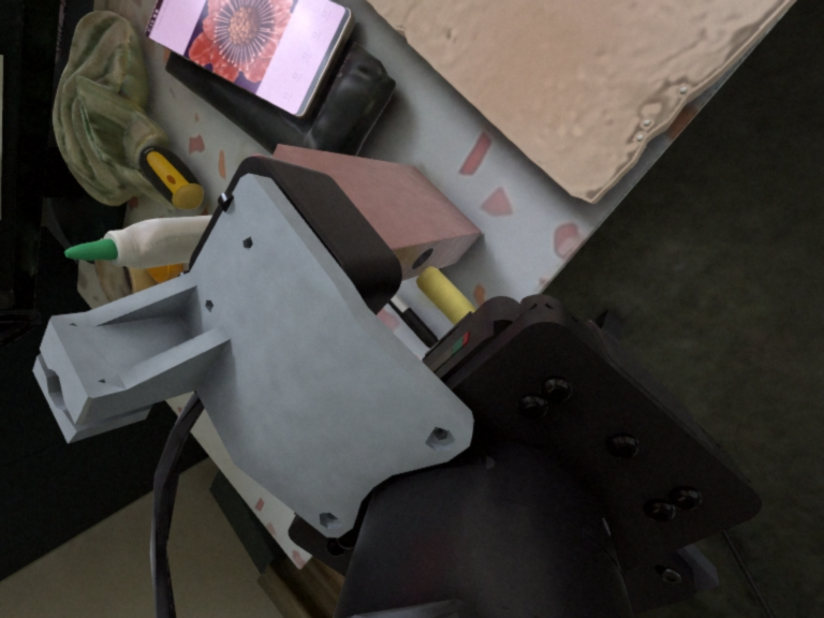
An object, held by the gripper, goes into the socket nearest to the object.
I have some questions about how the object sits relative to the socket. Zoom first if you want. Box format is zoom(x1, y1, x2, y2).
zoom(370, 220, 480, 330)
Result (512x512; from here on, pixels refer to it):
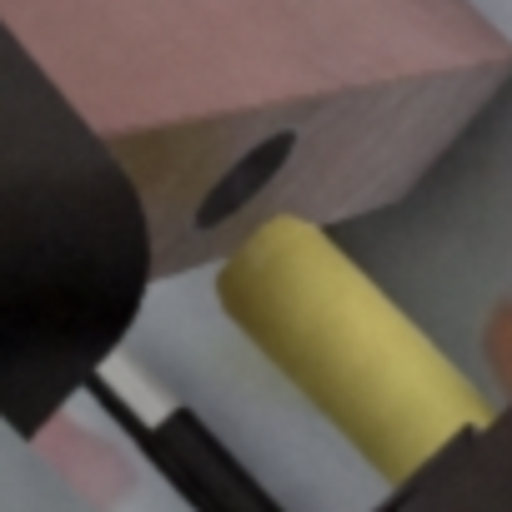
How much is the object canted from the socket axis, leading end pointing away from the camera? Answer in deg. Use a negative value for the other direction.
-5
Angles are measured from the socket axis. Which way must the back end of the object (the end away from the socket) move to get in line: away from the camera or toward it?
Toward it
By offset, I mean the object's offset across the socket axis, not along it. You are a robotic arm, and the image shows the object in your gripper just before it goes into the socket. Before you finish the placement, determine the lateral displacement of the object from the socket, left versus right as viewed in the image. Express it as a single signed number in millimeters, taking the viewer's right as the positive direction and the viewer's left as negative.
-5 mm
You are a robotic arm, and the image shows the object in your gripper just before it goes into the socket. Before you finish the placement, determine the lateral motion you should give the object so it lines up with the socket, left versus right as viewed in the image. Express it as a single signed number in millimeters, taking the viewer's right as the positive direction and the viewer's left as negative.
+5 mm
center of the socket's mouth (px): [245, 180]
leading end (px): [249, 249]
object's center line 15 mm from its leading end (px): [351, 354]
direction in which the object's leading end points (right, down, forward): [-0.68, -0.72, 0.11]
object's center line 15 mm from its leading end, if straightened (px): [350, 353]
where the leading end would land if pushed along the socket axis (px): [208, 206]
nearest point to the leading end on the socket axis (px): [286, 222]
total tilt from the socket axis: 5°
